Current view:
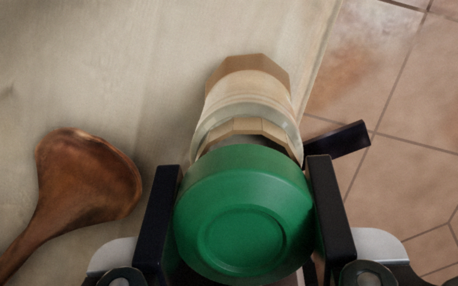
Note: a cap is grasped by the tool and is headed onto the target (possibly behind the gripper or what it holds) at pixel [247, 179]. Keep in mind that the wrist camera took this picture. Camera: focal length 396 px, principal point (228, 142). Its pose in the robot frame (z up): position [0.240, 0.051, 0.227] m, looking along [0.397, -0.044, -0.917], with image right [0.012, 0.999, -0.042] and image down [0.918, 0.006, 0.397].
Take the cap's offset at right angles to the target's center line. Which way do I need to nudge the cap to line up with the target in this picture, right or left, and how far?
Right, 1 mm
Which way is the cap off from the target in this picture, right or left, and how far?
Left, 1 mm
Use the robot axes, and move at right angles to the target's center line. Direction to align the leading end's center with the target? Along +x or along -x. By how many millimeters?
-x, 3 mm
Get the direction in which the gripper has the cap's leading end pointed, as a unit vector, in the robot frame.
[-0.07, -0.01, -1.00]
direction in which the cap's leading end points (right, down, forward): [0.03, -0.46, 0.89]
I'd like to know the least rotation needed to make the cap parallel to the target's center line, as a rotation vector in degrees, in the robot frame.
[0, -4, 0]
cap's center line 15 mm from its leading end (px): (244, 233)
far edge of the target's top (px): (246, 224)
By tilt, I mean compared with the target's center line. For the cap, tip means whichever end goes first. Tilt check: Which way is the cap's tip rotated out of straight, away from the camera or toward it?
The tip is rotated 4° toward the camera.
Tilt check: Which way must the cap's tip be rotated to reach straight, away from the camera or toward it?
The tip must be rotated 4° away from the camera.
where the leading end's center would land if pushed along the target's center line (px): (244, 188)
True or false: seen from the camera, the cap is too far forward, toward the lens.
False
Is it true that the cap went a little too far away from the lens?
Yes
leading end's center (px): (244, 201)
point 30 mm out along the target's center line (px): (247, 236)
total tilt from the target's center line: 4°
